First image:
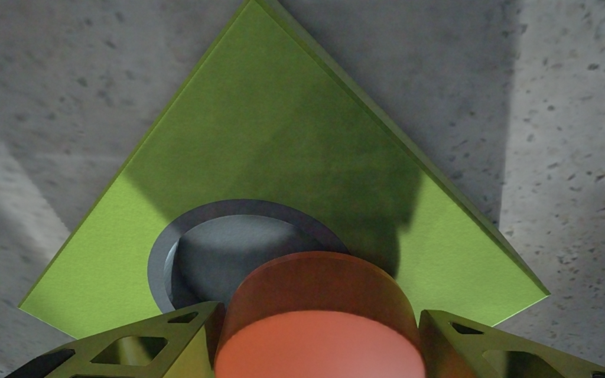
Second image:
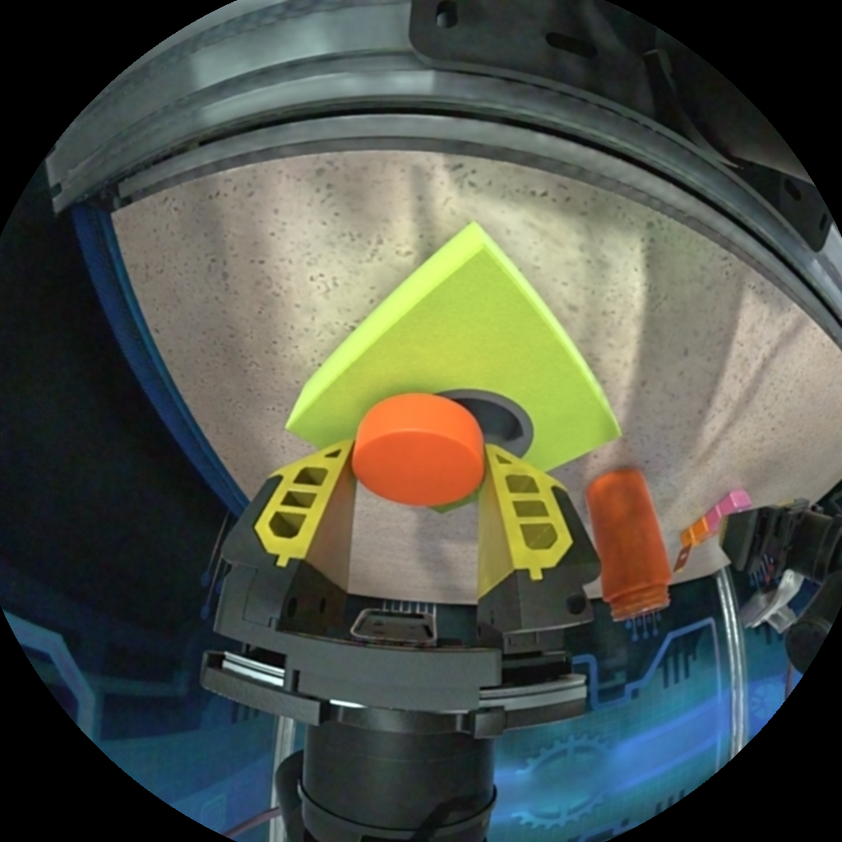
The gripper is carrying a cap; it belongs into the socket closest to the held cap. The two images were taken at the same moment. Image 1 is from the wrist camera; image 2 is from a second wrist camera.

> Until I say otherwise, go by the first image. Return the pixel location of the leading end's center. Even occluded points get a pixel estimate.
(319, 319)

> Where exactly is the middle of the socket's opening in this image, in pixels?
(253, 290)

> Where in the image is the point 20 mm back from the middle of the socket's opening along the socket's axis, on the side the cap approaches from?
(239, 352)

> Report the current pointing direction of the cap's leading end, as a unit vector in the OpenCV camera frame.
[0.05, -0.49, 0.87]

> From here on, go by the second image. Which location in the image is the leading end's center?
(420, 438)

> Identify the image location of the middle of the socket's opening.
(464, 441)

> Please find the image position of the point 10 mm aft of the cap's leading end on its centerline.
(418, 457)

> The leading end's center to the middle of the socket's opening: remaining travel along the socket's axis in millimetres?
4.8 mm

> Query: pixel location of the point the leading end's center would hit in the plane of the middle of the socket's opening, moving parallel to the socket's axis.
(421, 430)

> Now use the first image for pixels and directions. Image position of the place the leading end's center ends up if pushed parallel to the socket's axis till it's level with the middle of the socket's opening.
(319, 306)

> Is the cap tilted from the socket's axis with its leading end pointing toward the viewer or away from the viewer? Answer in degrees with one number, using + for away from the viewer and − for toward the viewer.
-1

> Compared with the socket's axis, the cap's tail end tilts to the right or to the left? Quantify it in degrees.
0°

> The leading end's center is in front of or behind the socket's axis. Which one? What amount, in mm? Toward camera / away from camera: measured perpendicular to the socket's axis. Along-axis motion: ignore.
3.6 mm behind

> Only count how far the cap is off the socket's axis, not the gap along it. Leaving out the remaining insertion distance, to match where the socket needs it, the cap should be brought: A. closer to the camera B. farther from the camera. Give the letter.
A

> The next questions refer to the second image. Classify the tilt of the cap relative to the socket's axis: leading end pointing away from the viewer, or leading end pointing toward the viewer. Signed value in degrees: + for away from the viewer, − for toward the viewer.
+1

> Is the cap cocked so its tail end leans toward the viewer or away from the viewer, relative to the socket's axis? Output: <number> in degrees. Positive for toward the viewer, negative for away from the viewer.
+1
